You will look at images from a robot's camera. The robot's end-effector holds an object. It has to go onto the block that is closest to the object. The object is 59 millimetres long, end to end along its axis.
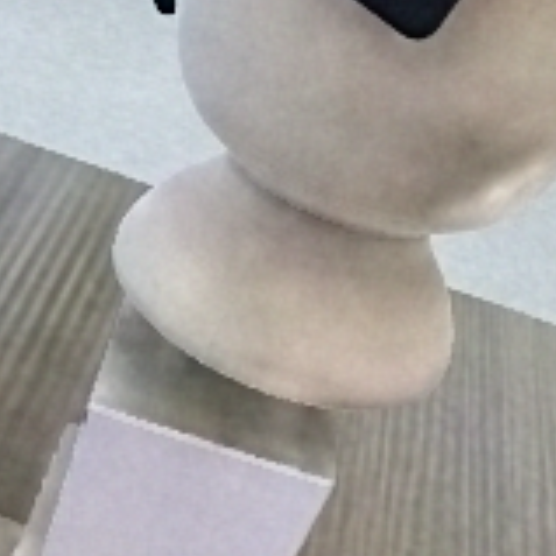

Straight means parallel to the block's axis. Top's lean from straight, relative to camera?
5° away from the camera.
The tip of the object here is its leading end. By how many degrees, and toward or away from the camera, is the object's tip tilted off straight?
5 degrees, toward the camera.
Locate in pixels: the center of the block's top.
(231, 364)
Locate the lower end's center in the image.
(282, 300)
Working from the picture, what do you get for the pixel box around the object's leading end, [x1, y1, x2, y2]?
[111, 205, 443, 413]
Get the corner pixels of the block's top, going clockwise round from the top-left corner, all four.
(136, 261), (349, 333), (339, 481), (88, 400)
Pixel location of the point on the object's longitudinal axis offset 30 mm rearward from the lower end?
(380, 63)
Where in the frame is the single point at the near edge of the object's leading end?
(246, 389)
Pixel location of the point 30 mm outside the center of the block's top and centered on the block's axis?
(317, 157)
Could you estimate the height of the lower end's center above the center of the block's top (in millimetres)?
11.5 mm
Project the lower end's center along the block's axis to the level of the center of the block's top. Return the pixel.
(250, 373)
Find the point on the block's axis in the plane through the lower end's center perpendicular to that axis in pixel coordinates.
(261, 290)
